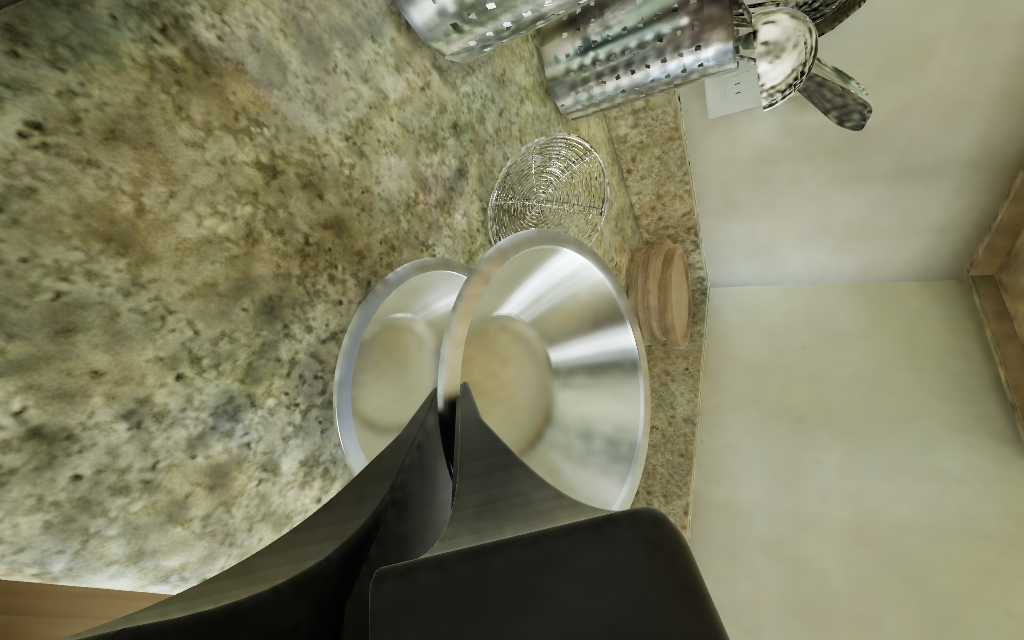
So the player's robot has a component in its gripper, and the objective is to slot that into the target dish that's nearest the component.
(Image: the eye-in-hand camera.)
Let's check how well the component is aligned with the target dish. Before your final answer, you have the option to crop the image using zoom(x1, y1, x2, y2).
zoom(220, 150, 700, 630)
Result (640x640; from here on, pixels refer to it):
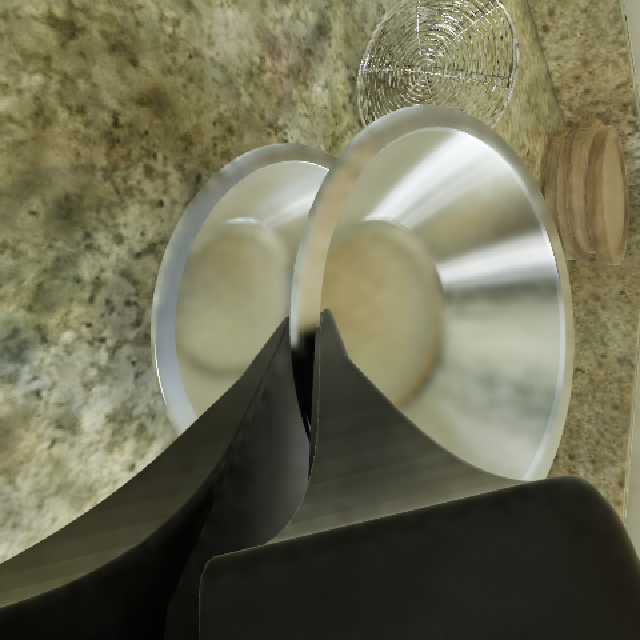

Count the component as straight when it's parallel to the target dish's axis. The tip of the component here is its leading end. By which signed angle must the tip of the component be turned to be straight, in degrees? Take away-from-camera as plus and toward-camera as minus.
-12°

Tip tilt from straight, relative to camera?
12° away from the camera.

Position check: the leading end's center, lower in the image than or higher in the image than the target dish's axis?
Lower

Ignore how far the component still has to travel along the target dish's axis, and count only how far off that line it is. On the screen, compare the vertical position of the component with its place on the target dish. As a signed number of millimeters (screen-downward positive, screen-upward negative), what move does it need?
-1.1 mm
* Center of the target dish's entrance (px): (306, 306)
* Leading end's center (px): (374, 316)
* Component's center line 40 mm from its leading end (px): (455, 315)
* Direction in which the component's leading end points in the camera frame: [-0.70, 0.13, 0.70]
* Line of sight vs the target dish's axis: 48°
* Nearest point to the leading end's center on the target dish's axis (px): (375, 313)
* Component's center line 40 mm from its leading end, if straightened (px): (467, 327)
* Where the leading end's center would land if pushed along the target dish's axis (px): (305, 308)
